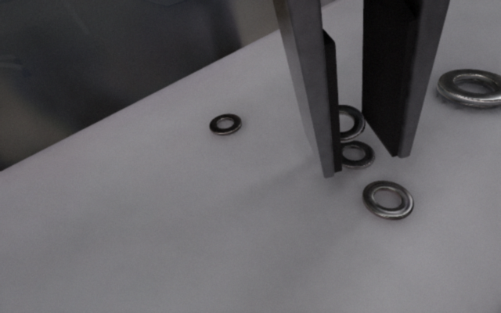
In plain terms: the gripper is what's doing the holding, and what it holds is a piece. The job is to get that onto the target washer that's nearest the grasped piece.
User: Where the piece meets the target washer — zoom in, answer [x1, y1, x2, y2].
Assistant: [260, 80, 390, 210]
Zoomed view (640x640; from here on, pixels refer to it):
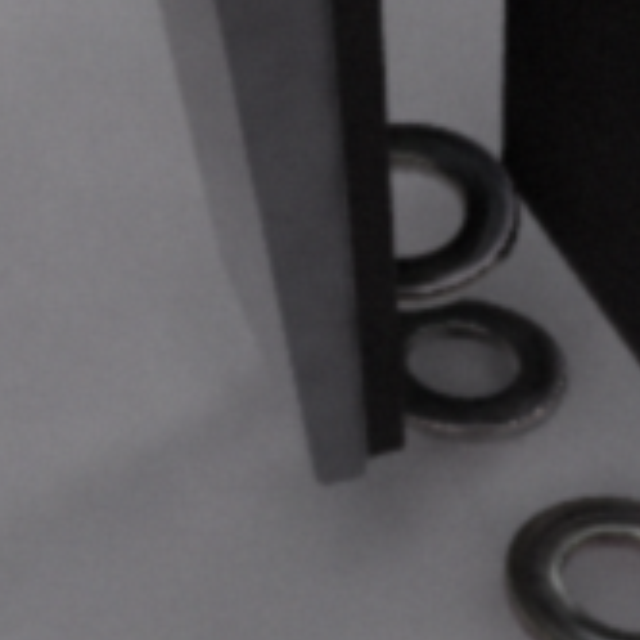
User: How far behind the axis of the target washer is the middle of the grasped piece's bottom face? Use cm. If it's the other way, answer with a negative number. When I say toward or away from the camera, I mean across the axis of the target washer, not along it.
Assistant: -0.28
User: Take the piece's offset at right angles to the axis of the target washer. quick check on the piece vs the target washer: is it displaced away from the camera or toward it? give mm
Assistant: toward the camera, 2.8 mm
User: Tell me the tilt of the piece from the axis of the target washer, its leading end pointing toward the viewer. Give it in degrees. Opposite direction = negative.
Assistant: -18
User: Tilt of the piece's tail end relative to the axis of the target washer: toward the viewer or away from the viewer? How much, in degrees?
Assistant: toward, 18 deg
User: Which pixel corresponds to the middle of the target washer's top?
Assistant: [462, 359]
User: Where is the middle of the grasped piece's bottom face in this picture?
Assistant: [402, 219]
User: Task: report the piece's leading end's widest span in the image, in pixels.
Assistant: 227 px
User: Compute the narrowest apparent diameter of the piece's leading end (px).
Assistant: 177 px
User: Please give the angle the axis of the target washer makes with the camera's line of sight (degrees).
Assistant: 48 deg
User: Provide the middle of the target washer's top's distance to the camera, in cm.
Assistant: 14.7 cm
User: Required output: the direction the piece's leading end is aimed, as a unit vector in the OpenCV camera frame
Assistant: [0.22, 0.49, 0.85]
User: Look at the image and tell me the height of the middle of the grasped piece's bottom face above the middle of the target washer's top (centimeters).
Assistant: 1.85 cm
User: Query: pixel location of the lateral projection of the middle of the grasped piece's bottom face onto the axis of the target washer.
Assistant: [488, 209]
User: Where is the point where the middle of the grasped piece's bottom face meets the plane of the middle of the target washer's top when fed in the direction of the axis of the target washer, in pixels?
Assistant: [383, 367]
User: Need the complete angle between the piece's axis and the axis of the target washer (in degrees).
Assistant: 18 deg
